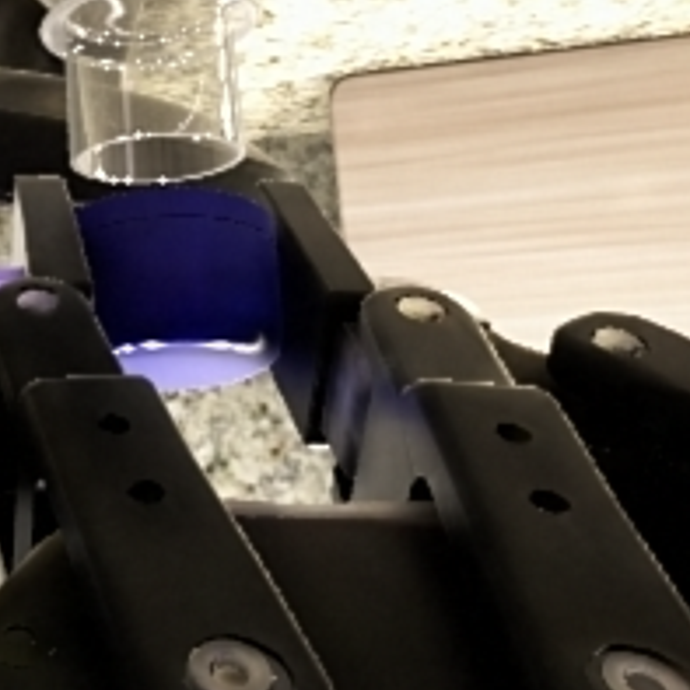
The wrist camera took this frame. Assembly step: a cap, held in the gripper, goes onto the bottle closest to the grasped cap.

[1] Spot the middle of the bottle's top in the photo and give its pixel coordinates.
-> (157, 158)
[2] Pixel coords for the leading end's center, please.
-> (164, 230)
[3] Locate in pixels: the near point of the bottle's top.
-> (154, 131)
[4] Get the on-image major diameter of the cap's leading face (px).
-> 215 px
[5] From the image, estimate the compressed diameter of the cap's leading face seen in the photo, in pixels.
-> 80 px
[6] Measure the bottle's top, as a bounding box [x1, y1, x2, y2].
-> [70, 131, 247, 182]
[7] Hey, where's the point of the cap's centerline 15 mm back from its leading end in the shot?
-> (171, 332)
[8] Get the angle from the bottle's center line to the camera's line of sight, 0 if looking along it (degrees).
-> 73°
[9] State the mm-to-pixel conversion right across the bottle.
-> 7.0
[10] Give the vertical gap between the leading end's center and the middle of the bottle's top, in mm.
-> 11.1 mm
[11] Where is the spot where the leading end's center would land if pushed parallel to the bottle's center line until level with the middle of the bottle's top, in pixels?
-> (158, 155)
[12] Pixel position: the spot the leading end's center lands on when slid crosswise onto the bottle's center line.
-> (162, 233)
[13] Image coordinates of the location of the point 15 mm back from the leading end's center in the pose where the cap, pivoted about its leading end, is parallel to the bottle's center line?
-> (171, 336)
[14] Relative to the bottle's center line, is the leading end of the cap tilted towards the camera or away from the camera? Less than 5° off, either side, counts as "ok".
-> Away
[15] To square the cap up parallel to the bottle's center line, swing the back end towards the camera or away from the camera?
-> Away
